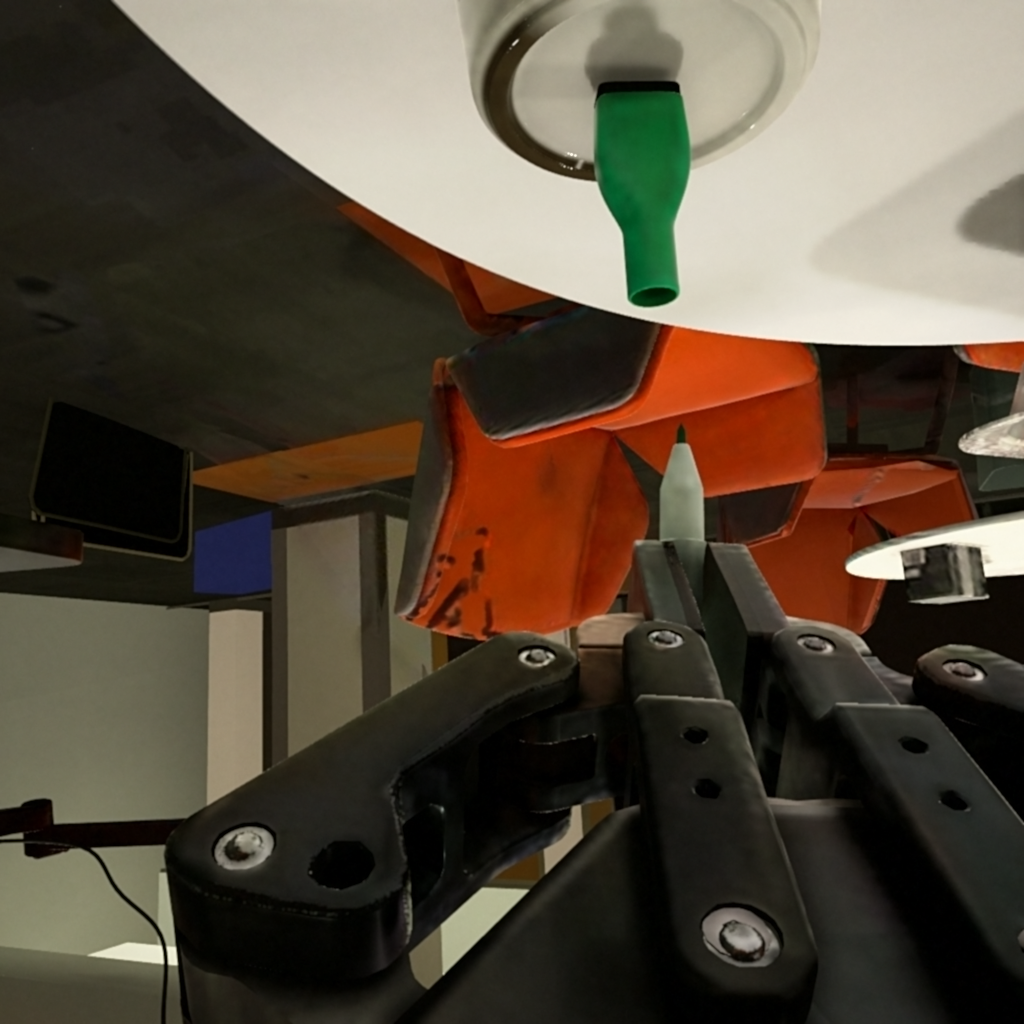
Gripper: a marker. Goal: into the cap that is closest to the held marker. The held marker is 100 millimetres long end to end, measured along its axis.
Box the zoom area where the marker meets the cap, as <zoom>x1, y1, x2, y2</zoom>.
<zoom>530, 220, 860, 550</zoom>
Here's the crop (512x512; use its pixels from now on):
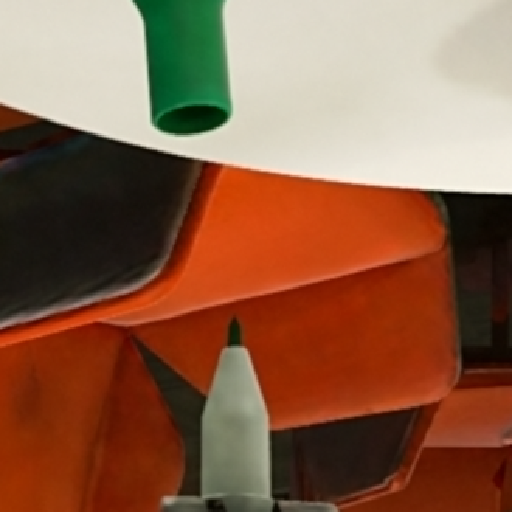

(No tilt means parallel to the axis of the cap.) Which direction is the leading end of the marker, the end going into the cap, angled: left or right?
right

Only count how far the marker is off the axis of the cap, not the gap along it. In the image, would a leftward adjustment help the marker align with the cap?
Yes

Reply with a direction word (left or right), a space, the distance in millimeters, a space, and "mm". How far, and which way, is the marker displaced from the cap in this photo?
right 3.3 mm
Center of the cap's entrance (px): (192, 119)
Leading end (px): (234, 312)
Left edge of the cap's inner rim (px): (156, 124)
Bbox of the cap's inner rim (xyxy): [156, 104, 227, 134]
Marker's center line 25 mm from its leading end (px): (235, 503)
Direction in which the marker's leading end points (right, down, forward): [0.03, -0.98, 0.21]
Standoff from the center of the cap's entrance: 27.0 mm
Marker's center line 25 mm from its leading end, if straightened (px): (251, 503)
